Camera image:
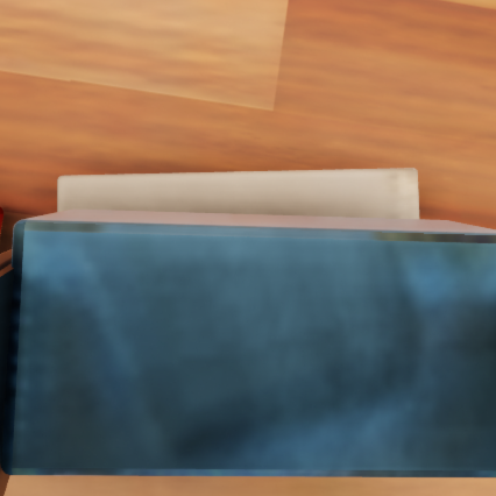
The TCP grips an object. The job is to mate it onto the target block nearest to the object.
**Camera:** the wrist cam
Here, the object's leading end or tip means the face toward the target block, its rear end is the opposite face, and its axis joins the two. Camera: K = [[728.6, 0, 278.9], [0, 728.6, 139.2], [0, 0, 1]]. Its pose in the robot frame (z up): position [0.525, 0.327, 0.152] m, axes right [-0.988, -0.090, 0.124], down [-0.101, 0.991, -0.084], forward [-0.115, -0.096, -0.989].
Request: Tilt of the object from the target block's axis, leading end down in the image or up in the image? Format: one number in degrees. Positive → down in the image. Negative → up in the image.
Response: -2
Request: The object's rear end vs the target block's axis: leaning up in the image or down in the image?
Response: Down
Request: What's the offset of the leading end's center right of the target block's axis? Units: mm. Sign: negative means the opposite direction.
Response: 1.6
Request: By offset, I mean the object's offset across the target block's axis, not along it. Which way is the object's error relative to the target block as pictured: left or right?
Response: Right
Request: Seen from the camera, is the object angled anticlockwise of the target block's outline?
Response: No
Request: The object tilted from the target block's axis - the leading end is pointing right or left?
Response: Right
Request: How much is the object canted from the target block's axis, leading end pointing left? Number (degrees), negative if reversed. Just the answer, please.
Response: -3
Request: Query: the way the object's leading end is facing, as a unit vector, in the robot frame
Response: [-0.05, -0.04, -1.00]
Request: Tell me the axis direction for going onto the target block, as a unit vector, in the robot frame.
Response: [0.00, 0.00, -1.00]
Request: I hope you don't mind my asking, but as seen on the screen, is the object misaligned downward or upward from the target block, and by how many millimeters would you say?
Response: Downward, 6.7 mm
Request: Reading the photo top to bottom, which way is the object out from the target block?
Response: Toward the bottom
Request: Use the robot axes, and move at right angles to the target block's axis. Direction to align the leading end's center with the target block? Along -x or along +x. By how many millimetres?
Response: +x, 2.2 mm
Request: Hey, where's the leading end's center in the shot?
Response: [259, 307]
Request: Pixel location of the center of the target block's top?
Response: [245, 259]
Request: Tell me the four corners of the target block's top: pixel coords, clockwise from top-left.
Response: [54, 173], [420, 165], [428, 341], [54, 360]
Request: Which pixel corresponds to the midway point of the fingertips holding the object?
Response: [256, 272]
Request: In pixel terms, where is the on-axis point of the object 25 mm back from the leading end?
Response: [268, 343]
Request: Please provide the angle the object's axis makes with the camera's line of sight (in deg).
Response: 10°
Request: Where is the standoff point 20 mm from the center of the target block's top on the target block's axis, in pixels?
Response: [256, 270]
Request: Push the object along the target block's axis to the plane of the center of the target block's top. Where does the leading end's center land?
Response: [254, 299]
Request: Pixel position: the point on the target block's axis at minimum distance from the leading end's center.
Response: [249, 263]
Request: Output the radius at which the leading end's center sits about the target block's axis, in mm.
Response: 6.9 mm
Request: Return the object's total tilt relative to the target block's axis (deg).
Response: 4°
